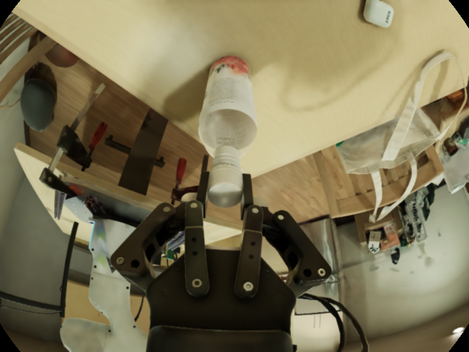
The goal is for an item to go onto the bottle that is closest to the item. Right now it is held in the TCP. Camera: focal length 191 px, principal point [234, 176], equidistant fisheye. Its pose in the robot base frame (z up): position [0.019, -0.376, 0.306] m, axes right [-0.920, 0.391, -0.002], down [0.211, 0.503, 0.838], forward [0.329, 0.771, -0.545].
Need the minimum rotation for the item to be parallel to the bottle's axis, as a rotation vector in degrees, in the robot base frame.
[-17, 7, 0]

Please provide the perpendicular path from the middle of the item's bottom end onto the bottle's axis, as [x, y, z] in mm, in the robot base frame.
[-0.5, -0.4, 0.0]

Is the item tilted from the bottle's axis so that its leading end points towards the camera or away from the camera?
Away

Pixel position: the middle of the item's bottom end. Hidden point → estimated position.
[225, 178]

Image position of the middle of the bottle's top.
[226, 171]

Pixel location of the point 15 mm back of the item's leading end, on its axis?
[225, 189]

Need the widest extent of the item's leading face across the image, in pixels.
35

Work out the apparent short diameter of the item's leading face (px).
27

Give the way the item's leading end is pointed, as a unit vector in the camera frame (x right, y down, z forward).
[0.00, -0.62, 0.78]

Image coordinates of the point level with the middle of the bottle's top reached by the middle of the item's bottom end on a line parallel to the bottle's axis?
[226, 172]

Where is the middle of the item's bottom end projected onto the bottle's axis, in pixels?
[226, 178]
